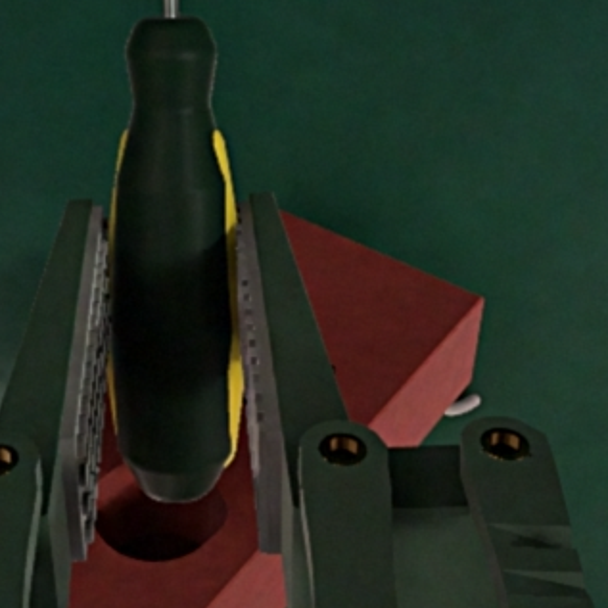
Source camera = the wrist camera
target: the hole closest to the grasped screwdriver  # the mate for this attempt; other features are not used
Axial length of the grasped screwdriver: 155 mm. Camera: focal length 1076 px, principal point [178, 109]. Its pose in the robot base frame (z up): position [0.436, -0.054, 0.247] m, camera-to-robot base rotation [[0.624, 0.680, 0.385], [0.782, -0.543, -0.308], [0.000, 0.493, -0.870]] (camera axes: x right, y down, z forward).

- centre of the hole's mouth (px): [156, 505]
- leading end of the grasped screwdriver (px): [176, 490]
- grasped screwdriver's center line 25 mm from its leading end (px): [175, 370]
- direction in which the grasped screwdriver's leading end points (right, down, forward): [0.01, 0.98, 0.19]
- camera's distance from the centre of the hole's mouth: 22.4 cm
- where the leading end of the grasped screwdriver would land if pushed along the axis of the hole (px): [176, 498]
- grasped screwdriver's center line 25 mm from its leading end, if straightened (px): [175, 395]
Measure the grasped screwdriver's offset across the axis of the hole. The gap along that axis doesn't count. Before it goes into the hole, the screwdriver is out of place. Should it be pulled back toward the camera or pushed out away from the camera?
Pulled back
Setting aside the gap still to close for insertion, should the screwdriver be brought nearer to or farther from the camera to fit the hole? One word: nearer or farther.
nearer
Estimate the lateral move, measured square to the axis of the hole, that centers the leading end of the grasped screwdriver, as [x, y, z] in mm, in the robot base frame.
[-2.4, -3.1, 1.8]
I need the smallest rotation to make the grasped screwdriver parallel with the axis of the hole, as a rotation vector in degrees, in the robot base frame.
[12, 15, 0]
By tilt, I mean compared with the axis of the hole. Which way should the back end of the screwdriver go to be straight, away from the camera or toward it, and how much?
Toward the camera, 18.8 degrees.
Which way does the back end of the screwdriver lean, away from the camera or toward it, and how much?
Away from the camera, 18.8 degrees.
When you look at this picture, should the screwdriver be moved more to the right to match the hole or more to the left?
left
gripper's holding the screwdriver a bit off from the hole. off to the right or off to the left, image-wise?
to the right
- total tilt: 18.8 degrees
